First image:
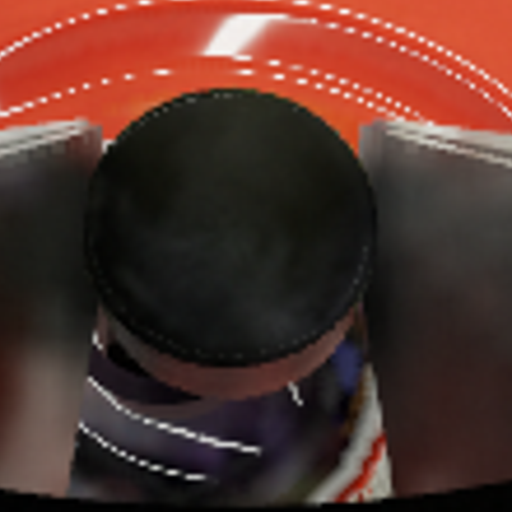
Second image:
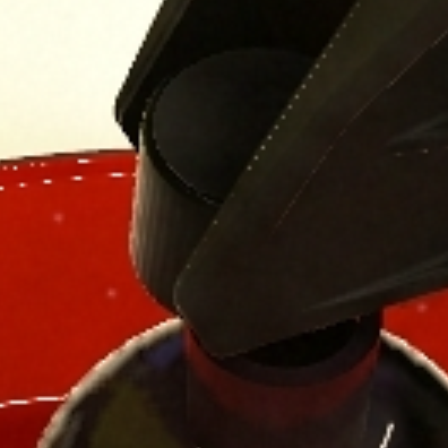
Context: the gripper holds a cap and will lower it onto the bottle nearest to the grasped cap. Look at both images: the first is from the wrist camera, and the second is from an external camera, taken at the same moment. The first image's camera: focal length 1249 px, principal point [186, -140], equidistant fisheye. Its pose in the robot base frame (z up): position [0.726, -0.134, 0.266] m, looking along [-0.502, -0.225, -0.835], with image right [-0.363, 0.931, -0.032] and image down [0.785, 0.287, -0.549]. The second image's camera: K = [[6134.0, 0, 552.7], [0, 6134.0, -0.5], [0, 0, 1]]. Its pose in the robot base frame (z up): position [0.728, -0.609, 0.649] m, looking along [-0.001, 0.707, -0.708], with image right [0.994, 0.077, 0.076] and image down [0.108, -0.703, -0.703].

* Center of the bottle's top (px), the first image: [163, 302]
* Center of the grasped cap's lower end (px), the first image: [230, 272]
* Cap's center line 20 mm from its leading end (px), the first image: [231, 219]
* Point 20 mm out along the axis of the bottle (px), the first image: [152, 252]
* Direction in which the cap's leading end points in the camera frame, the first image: [0.03, 0.54, 0.84]
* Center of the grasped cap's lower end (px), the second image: [248, 251]
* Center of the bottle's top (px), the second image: [284, 311]
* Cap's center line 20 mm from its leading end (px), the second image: [258, 128]
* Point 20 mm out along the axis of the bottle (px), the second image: [293, 190]
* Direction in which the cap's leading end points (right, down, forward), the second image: [-0.09, 0.71, 0.70]
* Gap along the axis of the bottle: 3.1 mm
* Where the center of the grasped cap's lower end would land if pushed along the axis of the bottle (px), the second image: [247, 270]
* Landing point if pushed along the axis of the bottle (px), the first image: [230, 279]
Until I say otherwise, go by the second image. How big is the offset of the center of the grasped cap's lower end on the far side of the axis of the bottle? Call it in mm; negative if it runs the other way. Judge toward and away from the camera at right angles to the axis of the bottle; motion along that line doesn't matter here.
5.9
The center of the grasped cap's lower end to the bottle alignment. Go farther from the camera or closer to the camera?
Closer
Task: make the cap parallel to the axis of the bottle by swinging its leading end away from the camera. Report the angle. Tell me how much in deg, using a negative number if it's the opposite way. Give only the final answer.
0
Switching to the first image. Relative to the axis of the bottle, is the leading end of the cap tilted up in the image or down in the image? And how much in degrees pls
Up, 1°
